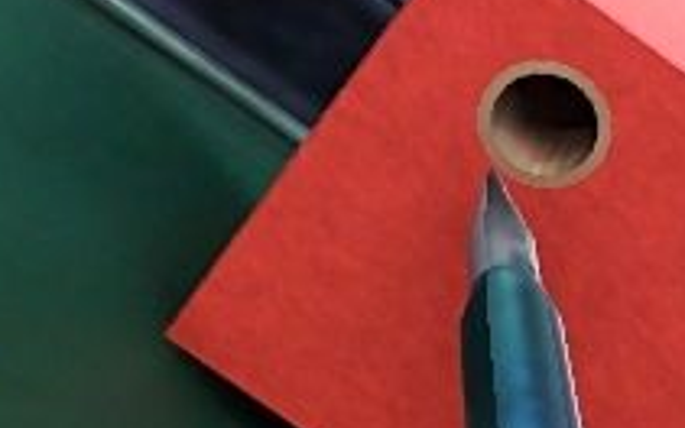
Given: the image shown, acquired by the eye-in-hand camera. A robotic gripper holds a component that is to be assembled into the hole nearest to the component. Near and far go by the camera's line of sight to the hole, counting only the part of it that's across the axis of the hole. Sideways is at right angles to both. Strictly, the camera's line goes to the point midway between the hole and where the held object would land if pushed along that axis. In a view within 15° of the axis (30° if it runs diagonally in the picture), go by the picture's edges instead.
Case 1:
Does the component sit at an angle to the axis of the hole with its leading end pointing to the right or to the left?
left
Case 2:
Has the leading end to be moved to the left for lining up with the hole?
no
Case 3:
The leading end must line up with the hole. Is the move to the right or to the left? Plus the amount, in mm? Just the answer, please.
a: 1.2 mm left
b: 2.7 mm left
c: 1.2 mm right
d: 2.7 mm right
d
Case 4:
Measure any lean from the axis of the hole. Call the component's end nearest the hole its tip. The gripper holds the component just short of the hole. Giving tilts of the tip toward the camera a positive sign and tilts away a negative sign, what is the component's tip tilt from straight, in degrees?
+3°
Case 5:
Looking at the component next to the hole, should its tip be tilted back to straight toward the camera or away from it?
Its tip should be tilted back away from the camera.
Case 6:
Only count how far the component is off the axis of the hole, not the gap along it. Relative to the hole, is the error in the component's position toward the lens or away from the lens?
Away from the lens
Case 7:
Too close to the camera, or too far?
Too far.
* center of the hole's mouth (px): (544, 124)
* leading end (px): (491, 171)
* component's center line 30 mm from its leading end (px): (511, 338)
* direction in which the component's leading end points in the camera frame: [-0.14, -0.56, 0.82]
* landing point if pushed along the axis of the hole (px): (496, 161)
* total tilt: 17°
